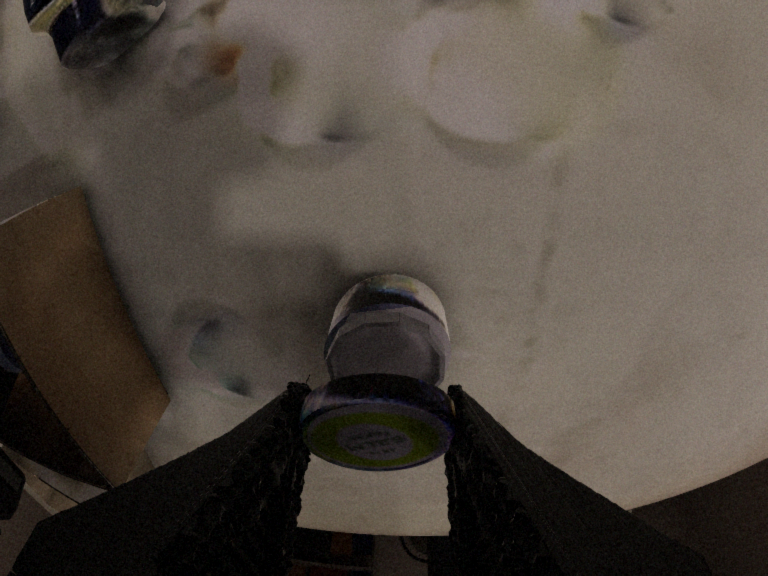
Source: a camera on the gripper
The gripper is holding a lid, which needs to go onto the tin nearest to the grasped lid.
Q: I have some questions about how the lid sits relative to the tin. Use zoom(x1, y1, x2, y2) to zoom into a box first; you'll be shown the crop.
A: zoom(250, 270, 510, 530)
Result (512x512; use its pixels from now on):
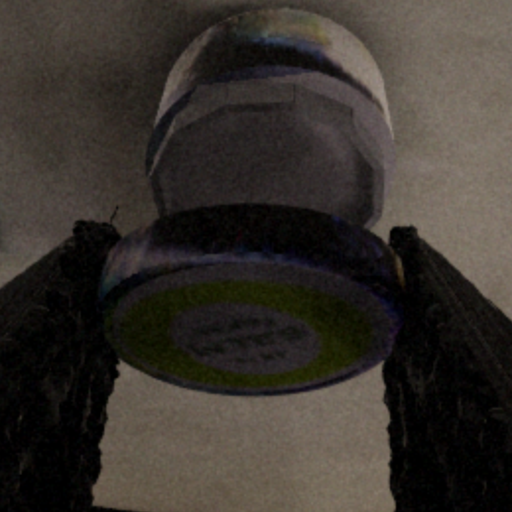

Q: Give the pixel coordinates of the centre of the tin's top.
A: (267, 198)

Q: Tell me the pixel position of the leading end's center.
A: (250, 295)

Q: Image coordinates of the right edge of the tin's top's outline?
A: (385, 203)

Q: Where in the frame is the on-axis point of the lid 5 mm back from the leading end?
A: (248, 327)

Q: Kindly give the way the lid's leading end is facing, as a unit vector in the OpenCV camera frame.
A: [0.02, -0.62, 0.79]

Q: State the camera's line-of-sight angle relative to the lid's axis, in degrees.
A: 59

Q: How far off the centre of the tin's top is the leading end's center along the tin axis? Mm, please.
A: 17 mm

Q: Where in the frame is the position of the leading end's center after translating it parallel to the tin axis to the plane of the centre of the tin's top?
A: (256, 209)

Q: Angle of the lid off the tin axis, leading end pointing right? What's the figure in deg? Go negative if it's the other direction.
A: -1

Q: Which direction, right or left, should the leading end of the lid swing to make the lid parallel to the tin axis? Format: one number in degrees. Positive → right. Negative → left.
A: 1

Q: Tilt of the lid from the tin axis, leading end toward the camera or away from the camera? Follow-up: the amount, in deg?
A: 9° toward

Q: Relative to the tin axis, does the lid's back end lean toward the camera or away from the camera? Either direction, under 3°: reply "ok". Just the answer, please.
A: Away

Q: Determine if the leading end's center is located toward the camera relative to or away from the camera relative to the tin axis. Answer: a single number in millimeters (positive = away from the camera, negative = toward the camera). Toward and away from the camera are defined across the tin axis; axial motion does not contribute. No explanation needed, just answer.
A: 3

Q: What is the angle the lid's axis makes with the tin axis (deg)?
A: 9
